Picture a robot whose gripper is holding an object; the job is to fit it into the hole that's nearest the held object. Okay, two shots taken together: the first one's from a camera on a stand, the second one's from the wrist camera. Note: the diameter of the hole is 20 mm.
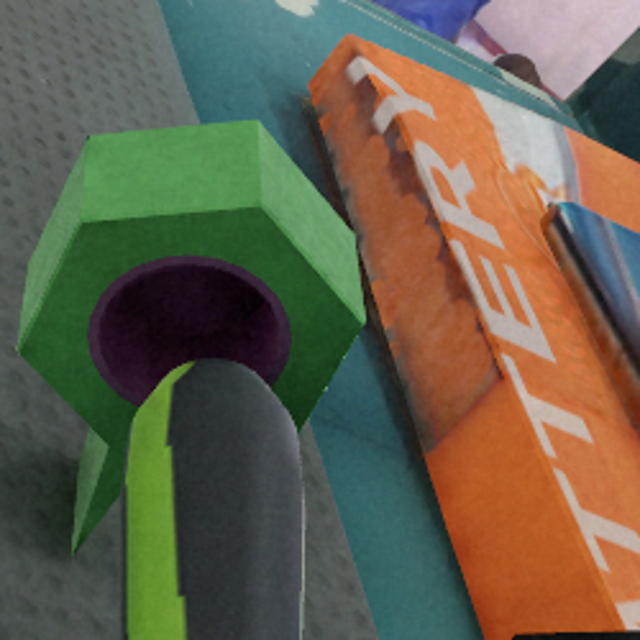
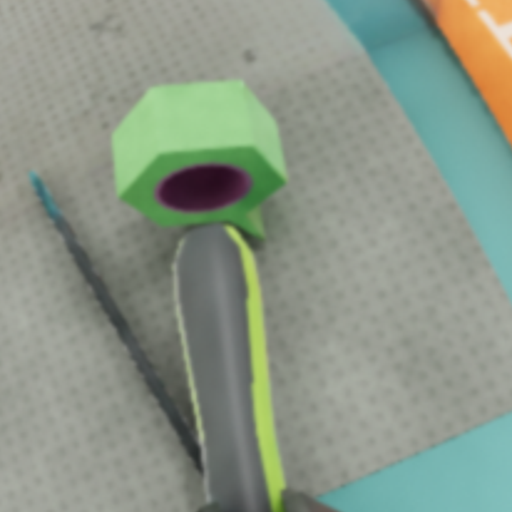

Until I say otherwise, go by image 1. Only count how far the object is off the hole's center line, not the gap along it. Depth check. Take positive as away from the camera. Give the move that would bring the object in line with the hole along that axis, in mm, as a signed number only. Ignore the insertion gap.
+2.5
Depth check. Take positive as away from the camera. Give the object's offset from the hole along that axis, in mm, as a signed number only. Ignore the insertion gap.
-2.5
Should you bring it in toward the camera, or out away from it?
Out away from it
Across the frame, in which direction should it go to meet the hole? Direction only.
left
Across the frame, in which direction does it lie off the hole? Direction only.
right
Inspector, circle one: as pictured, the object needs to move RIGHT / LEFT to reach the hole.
Left
